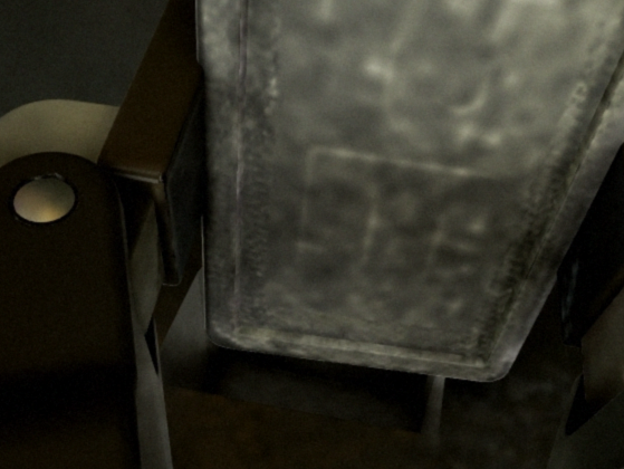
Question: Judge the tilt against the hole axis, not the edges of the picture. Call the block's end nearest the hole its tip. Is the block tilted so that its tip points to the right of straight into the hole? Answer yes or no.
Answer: no

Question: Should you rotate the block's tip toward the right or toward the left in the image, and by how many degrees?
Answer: Toward the right, 3°

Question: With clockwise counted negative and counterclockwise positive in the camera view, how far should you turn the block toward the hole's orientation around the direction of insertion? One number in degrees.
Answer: -6°

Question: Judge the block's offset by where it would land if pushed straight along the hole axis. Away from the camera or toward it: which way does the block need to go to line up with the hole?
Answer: toward

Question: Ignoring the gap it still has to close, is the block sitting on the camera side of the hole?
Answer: No

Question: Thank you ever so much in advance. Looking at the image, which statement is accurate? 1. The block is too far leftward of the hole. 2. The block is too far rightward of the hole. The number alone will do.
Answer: 2
